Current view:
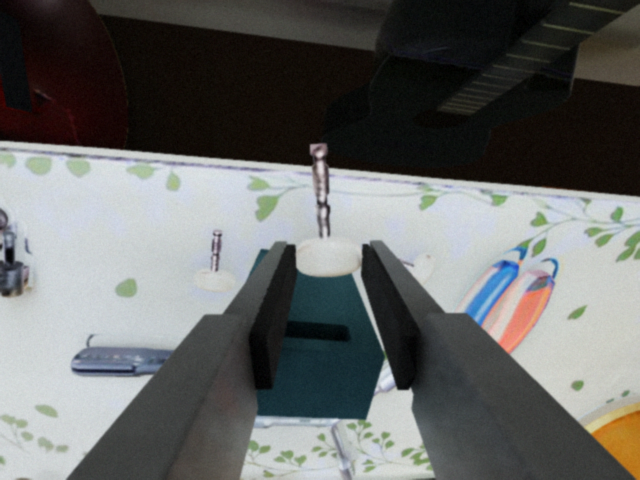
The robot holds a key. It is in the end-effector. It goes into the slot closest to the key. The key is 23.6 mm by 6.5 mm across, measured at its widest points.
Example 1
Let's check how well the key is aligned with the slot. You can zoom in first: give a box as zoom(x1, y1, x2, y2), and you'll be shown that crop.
zoom(200, 40, 550, 390)
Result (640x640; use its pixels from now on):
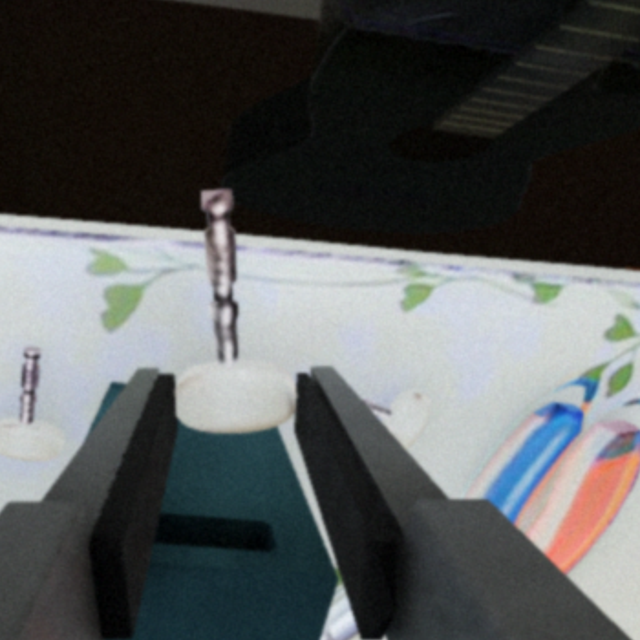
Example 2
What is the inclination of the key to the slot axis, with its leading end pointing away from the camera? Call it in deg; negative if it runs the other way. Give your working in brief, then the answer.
If it were straight, the key would be seen about 64° from end-on
It's seen about 62° from end-on
Its back end leans 64 - 62 = 2° closer to the camera, so its leading end points farther from the camera
Final answer: +2
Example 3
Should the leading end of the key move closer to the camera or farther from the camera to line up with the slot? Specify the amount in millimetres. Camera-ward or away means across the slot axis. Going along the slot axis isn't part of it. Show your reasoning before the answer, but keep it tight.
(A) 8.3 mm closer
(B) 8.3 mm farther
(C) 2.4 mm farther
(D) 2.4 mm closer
Leading end at (237, 427), slot at (209, 531)
Gap along the axis ≈ 18.9 mm
Pushed straight in, it lands at (223, 506)
Its miss has a component of 26.6 px farther from the camera
Scale that way ≈ 3.19 px/mm
Offset = 26.6 / 3.19 = 8.3 mm
Final answer: A
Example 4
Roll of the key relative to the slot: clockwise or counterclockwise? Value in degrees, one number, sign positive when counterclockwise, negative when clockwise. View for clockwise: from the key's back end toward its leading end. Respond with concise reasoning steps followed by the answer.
Across its leading end, its midline runs from (194, 430) to (281, 425)
Matched to the slot, that would run from (194, 432) to (280, 423)
So it's rolled about 5° clockwise
Final answer: -5
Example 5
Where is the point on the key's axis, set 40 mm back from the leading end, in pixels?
(223, 215)
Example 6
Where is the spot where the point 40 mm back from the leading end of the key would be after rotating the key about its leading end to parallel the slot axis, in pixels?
(275, 217)
